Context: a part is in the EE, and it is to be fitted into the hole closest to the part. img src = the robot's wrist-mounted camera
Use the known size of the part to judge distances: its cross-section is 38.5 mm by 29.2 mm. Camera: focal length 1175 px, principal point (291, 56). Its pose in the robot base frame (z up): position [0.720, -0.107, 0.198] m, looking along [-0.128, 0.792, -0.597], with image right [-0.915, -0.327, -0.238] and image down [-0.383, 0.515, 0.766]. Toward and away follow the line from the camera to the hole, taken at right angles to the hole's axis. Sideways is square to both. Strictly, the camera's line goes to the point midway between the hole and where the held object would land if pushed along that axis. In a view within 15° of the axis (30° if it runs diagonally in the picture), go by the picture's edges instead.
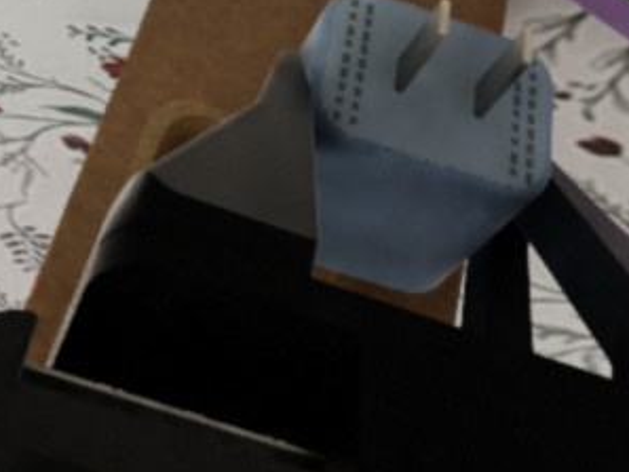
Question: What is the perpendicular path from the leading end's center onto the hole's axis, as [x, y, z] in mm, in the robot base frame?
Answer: [14.0, 0.4, -2.5]
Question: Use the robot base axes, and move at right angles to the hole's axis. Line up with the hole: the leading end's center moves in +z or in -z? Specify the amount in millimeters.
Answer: -z, 2.5 mm
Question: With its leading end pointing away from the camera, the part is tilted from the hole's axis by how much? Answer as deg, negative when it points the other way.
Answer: -1
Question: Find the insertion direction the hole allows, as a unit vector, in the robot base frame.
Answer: [-0.03, 1.00, 0.00]
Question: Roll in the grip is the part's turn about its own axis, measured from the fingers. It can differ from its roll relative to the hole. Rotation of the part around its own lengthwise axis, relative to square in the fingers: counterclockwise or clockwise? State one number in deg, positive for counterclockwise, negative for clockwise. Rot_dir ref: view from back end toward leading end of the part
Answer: 2
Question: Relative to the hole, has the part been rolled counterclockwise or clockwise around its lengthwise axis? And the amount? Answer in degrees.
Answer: Counterclockwise, 5 degrees
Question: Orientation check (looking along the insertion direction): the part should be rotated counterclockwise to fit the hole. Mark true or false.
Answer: False
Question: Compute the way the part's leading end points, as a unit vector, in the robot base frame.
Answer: [-0.01, 1.00, 0.01]
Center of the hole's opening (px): (248, 204)
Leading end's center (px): (347, 200)
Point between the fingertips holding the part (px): (394, 121)
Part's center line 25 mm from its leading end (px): (403, 132)
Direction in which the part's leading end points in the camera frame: [-0.31, 0.53, 0.79]
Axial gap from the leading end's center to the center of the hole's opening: 18.5 mm
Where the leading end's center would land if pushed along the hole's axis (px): (313, 242)
